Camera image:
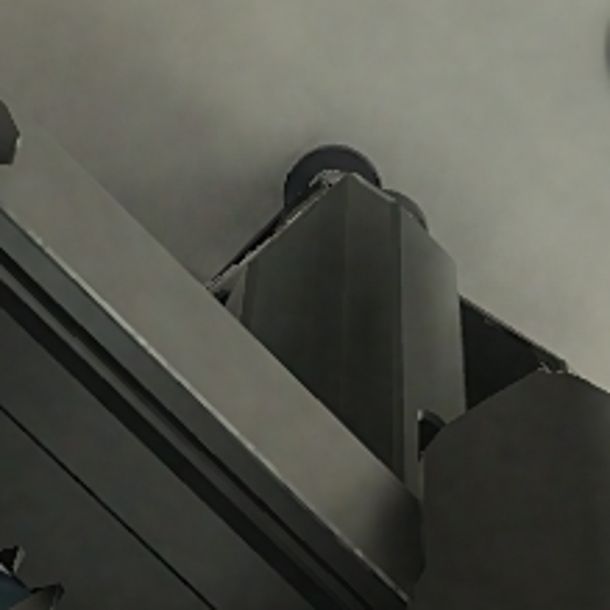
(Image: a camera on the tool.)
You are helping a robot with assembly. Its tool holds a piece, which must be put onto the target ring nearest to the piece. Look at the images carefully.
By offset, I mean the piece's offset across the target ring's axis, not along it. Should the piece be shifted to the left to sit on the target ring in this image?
Yes
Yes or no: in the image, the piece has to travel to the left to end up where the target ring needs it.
Yes
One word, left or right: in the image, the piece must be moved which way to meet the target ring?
left
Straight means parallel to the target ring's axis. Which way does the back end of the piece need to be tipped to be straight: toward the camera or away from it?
The back end needs to be tipped toward the camera.
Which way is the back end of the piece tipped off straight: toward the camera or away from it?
The back end is tipped away from the camera.
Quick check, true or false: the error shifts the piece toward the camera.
False
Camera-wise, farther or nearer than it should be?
Farther
